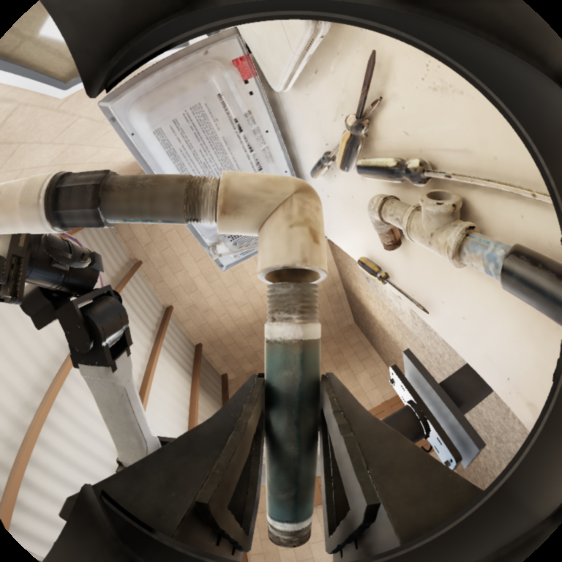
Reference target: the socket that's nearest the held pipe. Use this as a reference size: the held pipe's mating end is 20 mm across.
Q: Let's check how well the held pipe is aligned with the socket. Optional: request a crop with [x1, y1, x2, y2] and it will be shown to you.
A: [140, 230, 400, 490]
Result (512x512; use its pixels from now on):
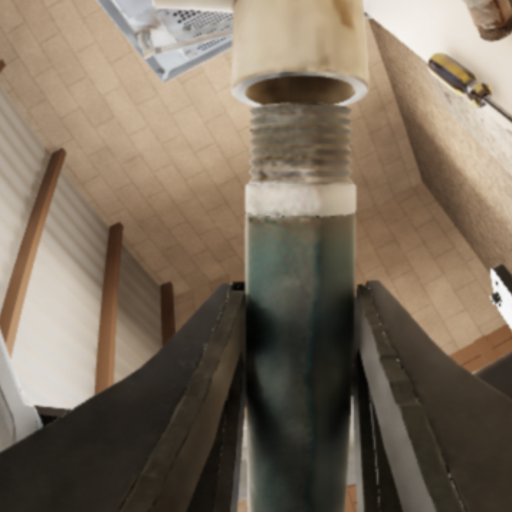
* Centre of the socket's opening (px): [300, 93]
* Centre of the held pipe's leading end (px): [300, 110]
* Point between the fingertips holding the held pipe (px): [300, 307]
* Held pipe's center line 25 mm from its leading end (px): [300, 238]
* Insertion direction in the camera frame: [0.00, -0.96, 0.28]
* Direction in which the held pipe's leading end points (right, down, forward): [0.00, -0.99, 0.15]
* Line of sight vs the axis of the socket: 72.8°
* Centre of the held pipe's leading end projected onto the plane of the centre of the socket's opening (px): [300, 93]
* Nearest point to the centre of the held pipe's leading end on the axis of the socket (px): [300, 110]

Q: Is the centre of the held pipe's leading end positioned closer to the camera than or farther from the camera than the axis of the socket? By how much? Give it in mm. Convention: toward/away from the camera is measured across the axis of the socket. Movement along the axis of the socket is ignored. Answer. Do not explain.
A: 0.2 mm closer

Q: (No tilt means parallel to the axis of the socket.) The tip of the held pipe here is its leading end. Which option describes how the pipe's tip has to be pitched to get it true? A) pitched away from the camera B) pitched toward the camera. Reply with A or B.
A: A

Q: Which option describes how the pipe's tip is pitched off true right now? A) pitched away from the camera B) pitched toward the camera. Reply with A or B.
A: B

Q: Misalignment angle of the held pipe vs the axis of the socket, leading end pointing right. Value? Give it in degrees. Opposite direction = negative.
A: 0.8
